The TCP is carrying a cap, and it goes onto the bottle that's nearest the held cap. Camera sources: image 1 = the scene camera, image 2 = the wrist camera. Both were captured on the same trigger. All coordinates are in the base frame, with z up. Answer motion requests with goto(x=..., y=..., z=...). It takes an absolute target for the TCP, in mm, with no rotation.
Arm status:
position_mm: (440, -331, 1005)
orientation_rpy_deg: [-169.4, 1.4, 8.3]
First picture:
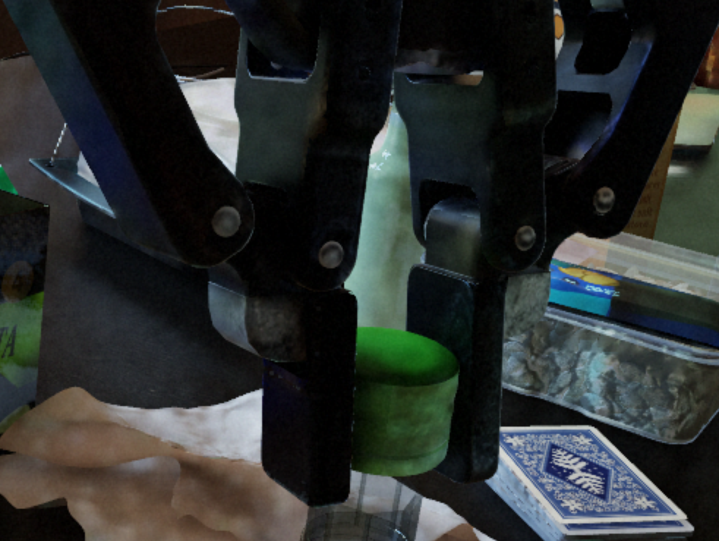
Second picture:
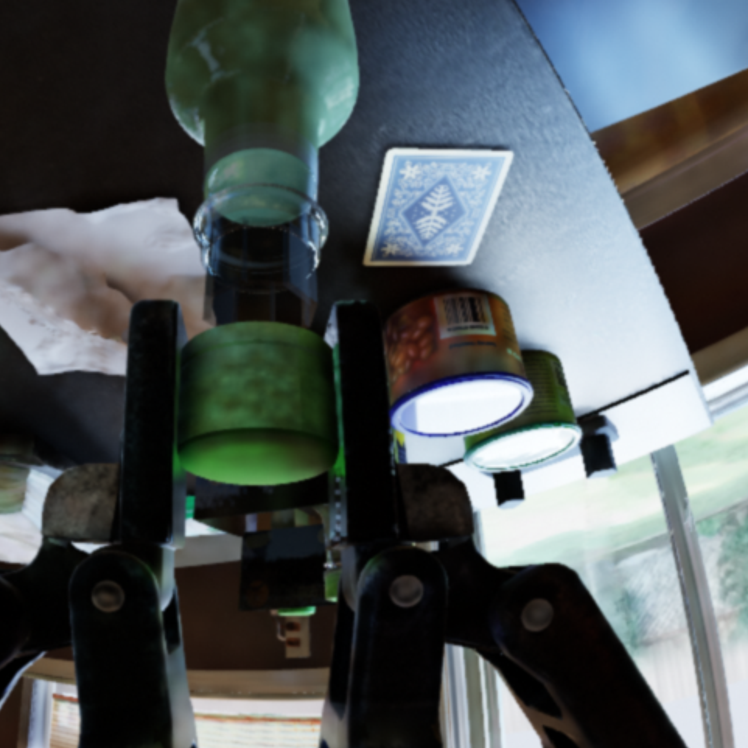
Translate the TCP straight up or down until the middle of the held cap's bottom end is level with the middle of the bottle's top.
goto(x=440, y=-331, z=995)
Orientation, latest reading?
[-169.4, 1.4, 8.3]
